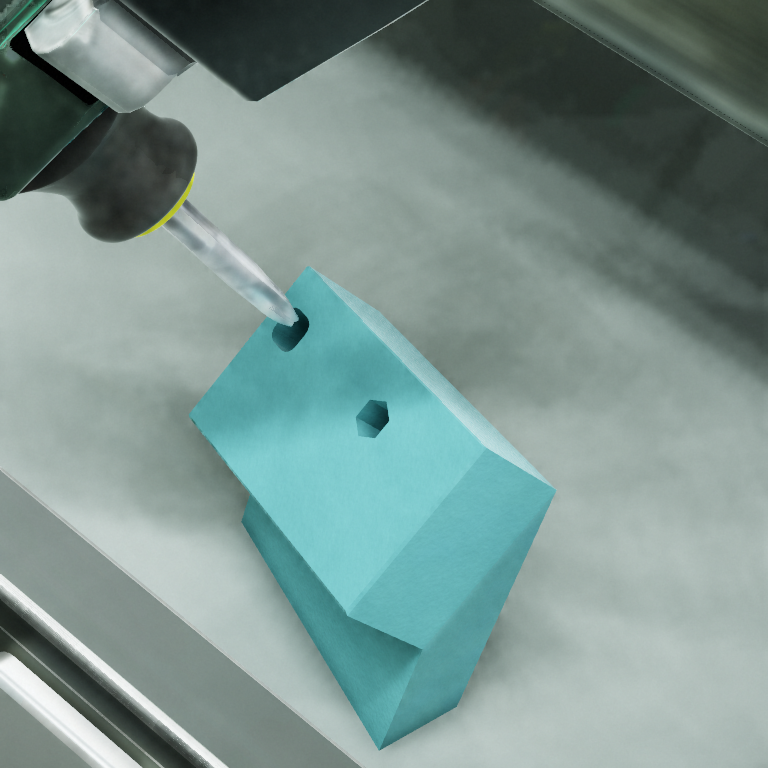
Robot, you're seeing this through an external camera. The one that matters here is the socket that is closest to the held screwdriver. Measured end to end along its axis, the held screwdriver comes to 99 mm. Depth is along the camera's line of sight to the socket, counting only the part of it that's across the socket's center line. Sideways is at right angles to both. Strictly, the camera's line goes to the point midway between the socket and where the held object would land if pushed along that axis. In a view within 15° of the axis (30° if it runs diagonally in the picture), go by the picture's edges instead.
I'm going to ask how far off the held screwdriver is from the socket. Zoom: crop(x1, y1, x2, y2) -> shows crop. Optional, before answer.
crop(170, 160, 420, 410)
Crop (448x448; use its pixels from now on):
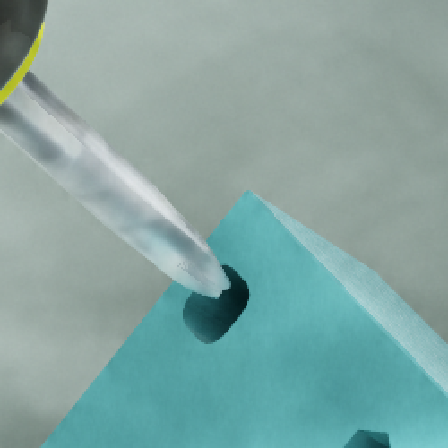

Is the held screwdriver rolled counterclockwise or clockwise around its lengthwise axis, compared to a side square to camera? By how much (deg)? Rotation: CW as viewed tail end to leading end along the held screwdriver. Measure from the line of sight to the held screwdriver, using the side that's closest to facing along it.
10.5° clockwise

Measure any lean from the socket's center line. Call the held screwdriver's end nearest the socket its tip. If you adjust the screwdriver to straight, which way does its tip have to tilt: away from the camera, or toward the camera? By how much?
Away from the camera, 7.6 degrees

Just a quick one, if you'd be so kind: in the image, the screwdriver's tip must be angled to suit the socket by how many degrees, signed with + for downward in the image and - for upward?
-9.1°

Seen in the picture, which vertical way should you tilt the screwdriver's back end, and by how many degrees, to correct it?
Down, 9.1°

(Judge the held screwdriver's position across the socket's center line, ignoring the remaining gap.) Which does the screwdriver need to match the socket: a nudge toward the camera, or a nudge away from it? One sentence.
It needs a nudge away from the camera.

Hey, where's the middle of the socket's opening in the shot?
[215, 304]

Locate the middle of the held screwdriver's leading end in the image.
[220, 287]

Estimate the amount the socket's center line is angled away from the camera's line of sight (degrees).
47.4

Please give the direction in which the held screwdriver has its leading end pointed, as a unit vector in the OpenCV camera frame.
[0.58, 0.54, 0.61]

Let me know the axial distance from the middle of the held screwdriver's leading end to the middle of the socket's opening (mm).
6.1

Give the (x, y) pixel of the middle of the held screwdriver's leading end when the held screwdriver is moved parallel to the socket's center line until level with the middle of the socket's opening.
[259, 310]

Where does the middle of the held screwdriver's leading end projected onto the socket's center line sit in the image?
[177, 280]

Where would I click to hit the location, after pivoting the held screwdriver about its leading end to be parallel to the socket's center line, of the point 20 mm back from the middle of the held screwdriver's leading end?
[88, 206]

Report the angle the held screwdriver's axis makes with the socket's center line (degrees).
11.8
